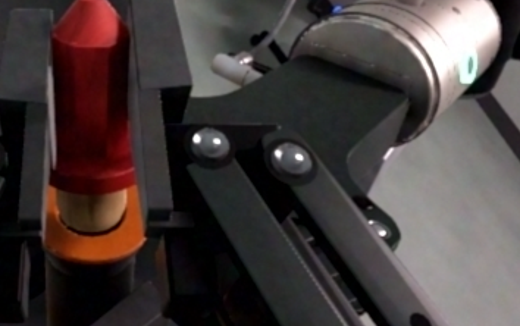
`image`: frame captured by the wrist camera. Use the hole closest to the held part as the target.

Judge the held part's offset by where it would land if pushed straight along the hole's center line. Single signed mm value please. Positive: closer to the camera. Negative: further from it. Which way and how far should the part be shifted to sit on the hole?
-7.7

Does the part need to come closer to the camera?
No.

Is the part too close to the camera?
Yes.
